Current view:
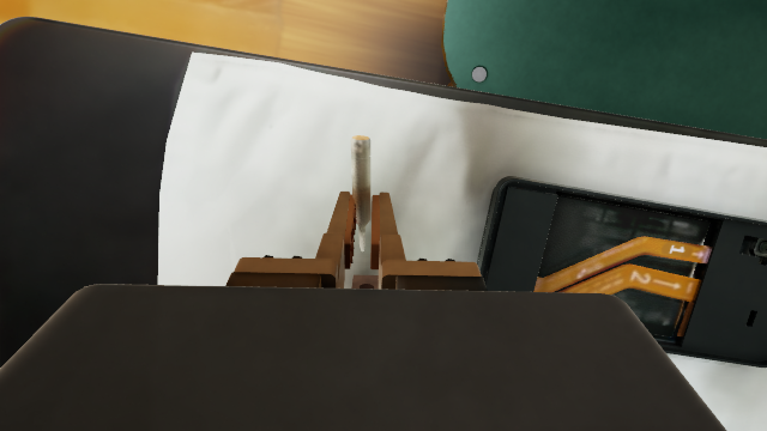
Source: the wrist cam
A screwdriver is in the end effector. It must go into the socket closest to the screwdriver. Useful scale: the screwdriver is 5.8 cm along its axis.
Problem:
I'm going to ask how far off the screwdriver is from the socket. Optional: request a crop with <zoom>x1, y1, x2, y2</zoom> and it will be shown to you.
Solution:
<zoom>300, 200, 420, 320</zoom>
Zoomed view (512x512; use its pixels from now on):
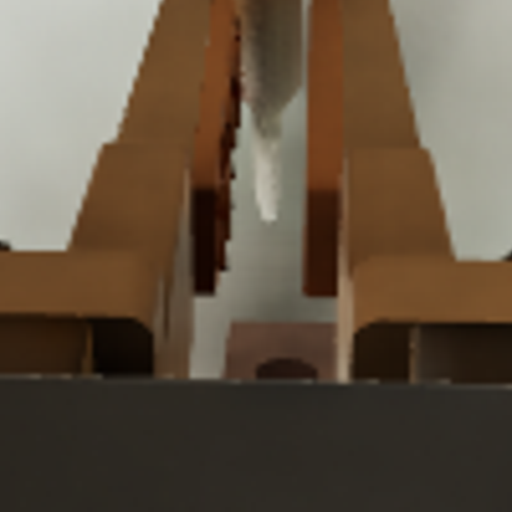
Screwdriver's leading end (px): [268, 219]
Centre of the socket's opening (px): [286, 373]
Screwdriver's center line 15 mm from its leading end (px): [266, 112]
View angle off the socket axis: 44°
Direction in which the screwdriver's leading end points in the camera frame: [-0.02, 0.80, 0.60]
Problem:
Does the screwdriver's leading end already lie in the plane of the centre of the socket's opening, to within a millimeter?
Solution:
No
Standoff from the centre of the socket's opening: 23.8 mm
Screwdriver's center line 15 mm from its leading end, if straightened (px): [266, 109]
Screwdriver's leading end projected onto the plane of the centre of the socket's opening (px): [271, 373]
